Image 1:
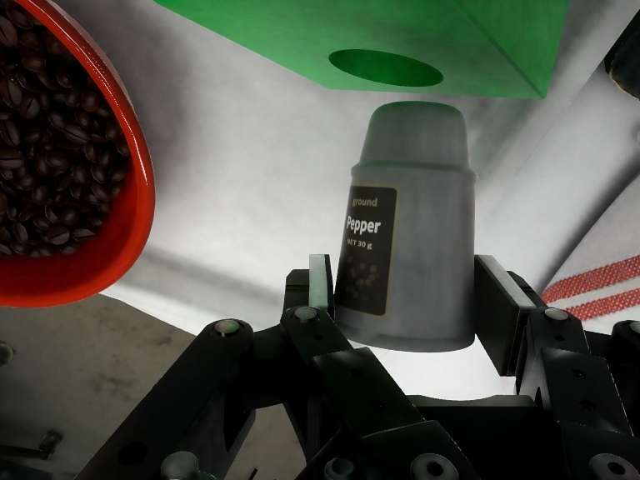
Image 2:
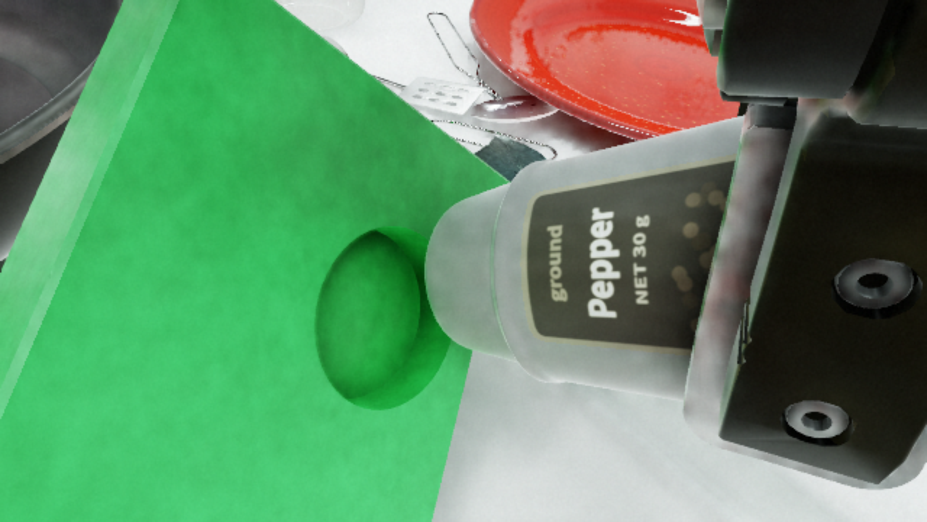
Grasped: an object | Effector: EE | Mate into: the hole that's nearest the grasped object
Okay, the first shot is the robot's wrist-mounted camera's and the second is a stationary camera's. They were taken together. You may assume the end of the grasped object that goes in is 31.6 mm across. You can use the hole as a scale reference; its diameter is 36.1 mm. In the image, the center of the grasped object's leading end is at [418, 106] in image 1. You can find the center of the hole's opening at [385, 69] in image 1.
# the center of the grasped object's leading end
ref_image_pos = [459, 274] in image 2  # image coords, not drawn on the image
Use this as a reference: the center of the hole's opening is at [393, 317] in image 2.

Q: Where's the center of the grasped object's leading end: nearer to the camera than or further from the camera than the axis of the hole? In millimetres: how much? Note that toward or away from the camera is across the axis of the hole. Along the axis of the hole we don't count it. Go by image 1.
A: 1.2 mm nearer
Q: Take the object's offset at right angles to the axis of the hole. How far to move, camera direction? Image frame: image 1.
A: 1.2 mm away from the camera.
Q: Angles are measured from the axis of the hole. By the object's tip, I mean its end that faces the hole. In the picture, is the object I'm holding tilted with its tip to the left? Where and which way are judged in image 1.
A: Yes
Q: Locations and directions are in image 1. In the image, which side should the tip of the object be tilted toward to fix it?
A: Right
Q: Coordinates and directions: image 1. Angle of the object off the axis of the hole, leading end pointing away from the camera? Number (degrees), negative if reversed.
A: -1
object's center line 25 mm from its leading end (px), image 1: [411, 188]
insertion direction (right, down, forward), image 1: [0.20, -0.98, -0.08]
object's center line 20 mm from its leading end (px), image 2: [551, 271]
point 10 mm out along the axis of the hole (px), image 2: [428, 322]
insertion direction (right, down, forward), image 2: [-0.75, -0.03, 0.66]
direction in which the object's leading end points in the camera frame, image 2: [-0.82, 0.04, 0.57]
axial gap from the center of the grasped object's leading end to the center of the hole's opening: 9.5 mm
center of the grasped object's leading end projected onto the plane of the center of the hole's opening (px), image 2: [426, 272]
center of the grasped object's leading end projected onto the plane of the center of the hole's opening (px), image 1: [425, 75]
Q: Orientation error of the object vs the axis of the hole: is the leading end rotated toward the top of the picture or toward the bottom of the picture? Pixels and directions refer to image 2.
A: down
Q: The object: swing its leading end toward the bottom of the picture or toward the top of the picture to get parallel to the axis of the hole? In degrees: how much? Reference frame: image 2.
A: 5° up
